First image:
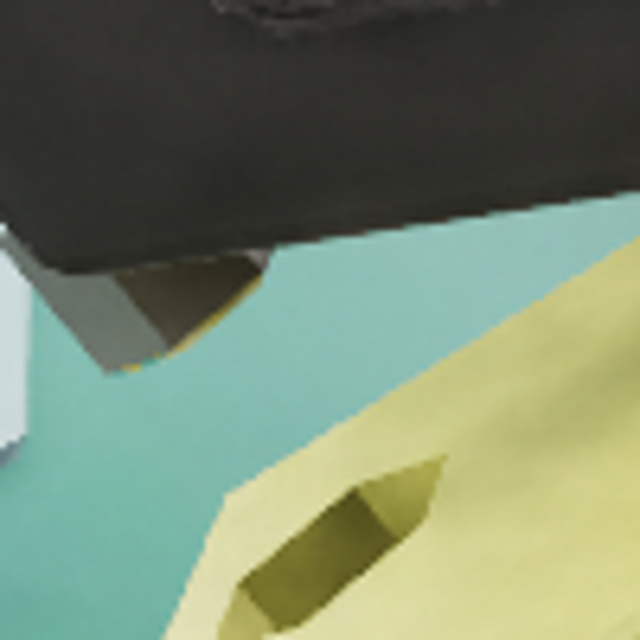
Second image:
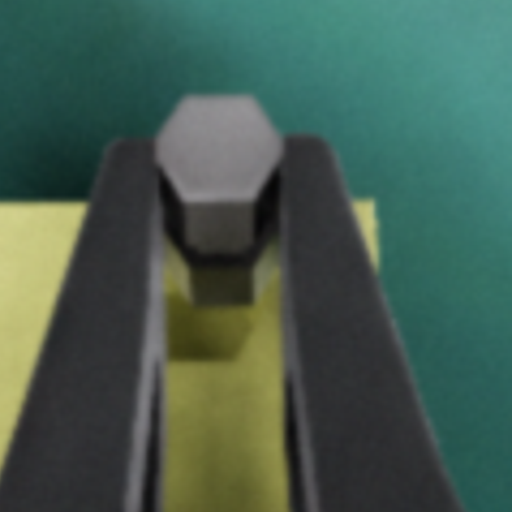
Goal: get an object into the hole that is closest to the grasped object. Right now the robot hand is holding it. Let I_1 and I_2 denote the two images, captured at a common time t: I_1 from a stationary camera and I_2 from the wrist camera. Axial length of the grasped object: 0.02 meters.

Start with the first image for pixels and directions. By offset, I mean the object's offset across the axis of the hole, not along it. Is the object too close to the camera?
No.

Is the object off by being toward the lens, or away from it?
Away from the lens, 1.4 mm.

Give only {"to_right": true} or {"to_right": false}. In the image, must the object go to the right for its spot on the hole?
{"to_right": false}

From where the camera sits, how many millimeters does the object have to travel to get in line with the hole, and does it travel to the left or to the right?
2.4 mm, to the left
